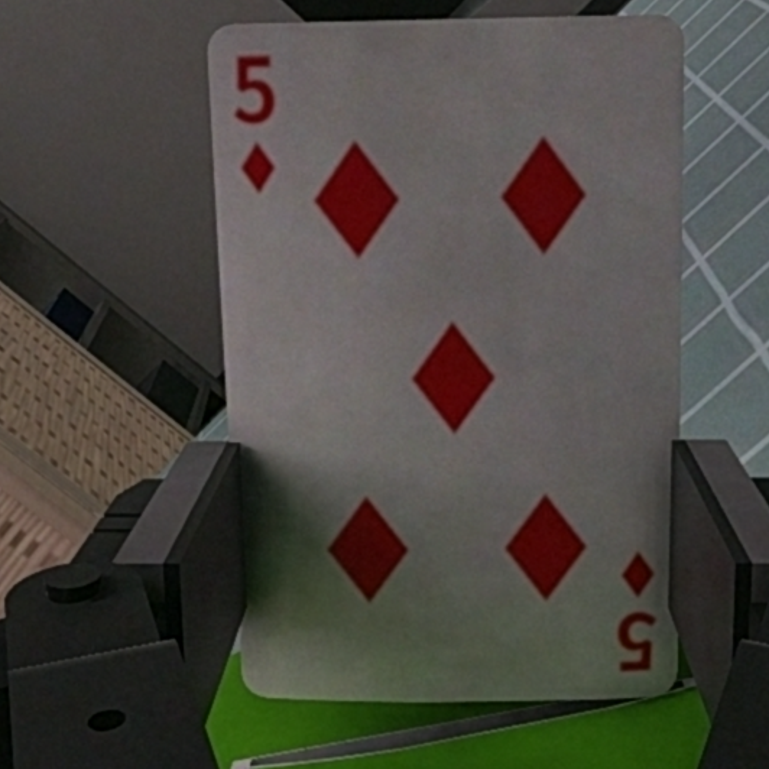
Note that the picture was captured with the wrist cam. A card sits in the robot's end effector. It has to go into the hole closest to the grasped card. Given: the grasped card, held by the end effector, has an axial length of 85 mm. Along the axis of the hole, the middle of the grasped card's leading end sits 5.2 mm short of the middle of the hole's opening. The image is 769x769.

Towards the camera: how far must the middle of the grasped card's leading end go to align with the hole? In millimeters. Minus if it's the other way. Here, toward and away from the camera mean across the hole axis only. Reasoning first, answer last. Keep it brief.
Leading end at [458, 698], hole at [465, 728]
Gap along the axis ≈ 5.2 mm
Pushed straight in, it lands at [466, 735]
Its miss has a component of 7.3 px towards the camera
Scale that way ≈ 4.49 px/mm
Offset = 7.3 / 4.49 = 1.6 mm
So: -1.6
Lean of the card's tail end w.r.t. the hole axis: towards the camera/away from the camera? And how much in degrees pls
towards, 2°
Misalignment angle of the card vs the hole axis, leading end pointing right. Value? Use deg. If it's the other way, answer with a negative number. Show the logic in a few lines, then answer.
Leading end at [458, 698]
50 mm back along its center line: [451, 317]
If it were straight, that would be at [375, 324]
The difference has a component of 75.8 px right
At about 8.31 px/mm, that's 75.8 / 8.31 = 9.1 mm
Its tail end leans asin(9.1 / 50) = 10° that way, so its leading end points left
So: -10
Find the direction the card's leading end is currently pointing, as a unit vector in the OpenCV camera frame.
[0.02, 0.99, 0.17]
